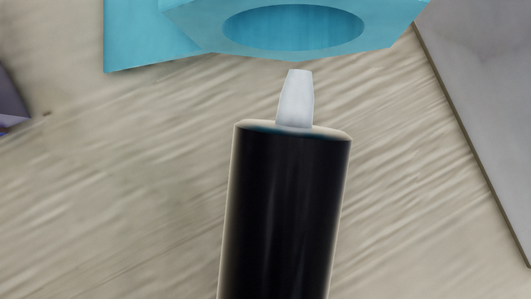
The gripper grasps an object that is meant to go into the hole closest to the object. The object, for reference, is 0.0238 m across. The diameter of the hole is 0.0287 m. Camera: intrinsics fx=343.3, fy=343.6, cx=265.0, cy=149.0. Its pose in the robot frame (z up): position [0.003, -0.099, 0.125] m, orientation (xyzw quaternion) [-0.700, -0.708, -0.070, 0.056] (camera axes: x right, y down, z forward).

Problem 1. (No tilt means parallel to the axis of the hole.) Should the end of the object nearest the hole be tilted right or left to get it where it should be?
left
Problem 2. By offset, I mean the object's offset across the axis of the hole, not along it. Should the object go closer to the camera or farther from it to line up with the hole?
Farther
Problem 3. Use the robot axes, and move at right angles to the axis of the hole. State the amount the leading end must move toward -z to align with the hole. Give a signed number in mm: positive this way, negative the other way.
3.0
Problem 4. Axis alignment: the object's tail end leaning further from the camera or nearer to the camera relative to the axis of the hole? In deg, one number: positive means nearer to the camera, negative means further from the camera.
-7
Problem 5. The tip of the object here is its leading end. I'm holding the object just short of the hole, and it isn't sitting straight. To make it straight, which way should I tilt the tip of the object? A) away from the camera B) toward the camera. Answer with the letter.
A
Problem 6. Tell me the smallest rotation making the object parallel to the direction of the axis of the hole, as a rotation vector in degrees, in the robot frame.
[0, -9, 4]
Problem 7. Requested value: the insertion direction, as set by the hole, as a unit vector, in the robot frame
[-1.00, 0.00, 0.00]
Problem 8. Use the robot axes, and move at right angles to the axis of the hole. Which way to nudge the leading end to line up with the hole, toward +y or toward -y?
-y
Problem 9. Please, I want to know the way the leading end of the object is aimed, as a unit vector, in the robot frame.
[-0.99, 0.08, 0.15]
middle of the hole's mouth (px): (292, 32)
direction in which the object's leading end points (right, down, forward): [0.11, -0.98, -0.15]
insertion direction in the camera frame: [0.01, -1.00, -0.02]
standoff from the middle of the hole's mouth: 8.4 mm
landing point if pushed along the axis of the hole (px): (301, 27)
